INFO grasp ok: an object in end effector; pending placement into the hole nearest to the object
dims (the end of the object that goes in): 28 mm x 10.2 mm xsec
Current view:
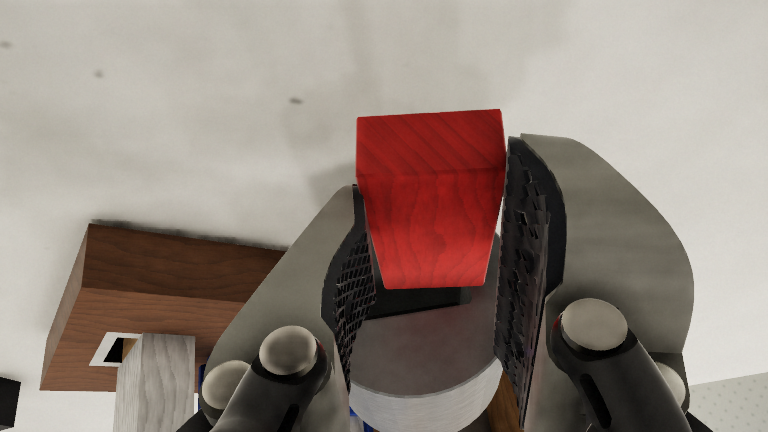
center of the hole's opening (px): (409, 287)
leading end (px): (433, 280)
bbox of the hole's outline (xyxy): [348, 253, 473, 322]
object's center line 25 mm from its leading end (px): (432, 241)

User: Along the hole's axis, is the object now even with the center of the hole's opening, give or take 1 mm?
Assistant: yes
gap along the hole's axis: 0.6 mm
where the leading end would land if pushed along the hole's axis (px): (433, 280)

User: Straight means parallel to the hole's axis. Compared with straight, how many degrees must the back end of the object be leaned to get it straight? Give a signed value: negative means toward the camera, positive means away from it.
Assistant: +2°

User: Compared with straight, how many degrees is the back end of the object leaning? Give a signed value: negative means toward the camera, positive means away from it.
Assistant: -2°

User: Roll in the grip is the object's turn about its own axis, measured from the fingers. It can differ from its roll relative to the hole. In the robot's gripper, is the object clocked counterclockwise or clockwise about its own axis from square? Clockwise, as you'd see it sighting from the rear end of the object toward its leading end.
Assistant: counterclockwise

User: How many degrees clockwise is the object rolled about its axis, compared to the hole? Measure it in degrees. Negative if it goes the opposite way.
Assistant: 8

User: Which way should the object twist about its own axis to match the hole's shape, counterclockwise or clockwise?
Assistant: counterclockwise

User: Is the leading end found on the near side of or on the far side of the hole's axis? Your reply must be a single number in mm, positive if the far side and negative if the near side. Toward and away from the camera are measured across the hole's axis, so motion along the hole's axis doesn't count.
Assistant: 1.4
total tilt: 2°
